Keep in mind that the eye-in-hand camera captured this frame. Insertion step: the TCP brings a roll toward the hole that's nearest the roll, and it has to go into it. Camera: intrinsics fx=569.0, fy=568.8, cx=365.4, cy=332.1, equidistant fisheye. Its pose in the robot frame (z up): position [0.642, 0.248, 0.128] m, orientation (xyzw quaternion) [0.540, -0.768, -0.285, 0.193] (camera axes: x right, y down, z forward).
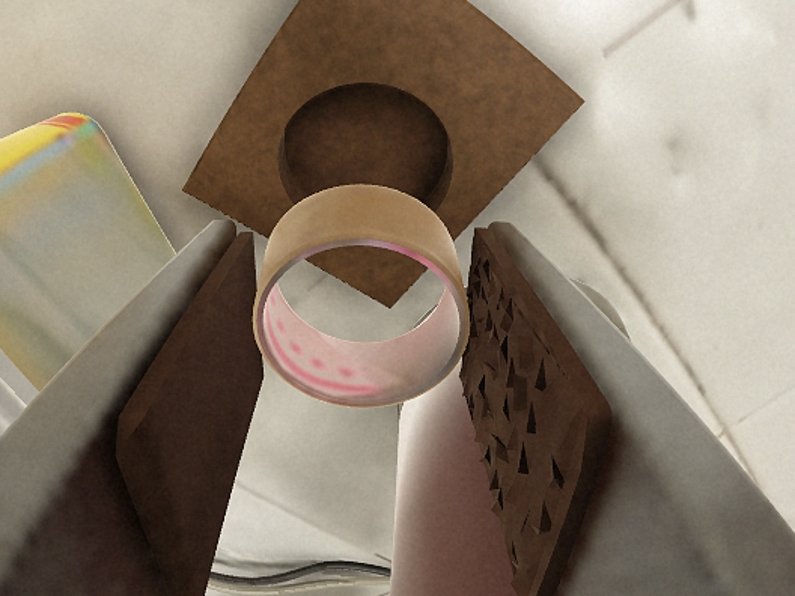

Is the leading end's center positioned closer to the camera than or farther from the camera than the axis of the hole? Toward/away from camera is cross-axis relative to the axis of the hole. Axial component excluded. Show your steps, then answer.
Leading end at (360, 274), hole at (364, 167)
Gap along the axis ≈ 33.4 mm
Pushed straight in, it lands at (363, 186)
Its miss has a component of 18.4 px farther from the camera
Scale that way ≈ 4.26 px/mm
Offset = 18.4 / 4.26 = 4.3 mm
Answer: Farther

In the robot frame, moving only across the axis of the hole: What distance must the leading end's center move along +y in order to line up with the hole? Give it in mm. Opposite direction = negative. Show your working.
Move right ≈ 0.1 mm, along [-0.37, -0.93, 0.00]
Move farther from the camera ≈ -4.3 mm, along [-0.93, 0.37, 0.00]
y: 0.1 × -0.93 + -4.3 × 0.37 = -1.7 mm
Answer: -1.7

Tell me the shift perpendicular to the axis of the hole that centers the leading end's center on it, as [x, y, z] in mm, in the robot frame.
[4.0, -1.7, 0.0]

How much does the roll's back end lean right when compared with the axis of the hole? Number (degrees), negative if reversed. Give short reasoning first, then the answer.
Leading end at (360, 274)
10 mm back along its center line: (360, 308)
If it were straight, that would be at (359, 312)
The difference has a component of 0.6 px right
At about 6.68 px/mm, that's 0.6 / 6.68 = 0.1 mm
Its back end leans asin(0.1 / 10) = 1° that way, so its leading end points left
Answer: 1

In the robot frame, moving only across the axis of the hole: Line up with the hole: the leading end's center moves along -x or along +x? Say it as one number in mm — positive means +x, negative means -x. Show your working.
Move right ≈ 0.1 mm, along [-0.37, -0.93, 0.00]
Move farther from the camera ≈ -4.3 mm, along [-0.93, 0.37, 0.00]
x: 0.1 × -0.37 + -4.3 × -0.93 = 4.0 mm
Answer: 4.0
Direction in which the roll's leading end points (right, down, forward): [0.00, -0.60, 0.80]
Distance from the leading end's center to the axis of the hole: 4.3 mm
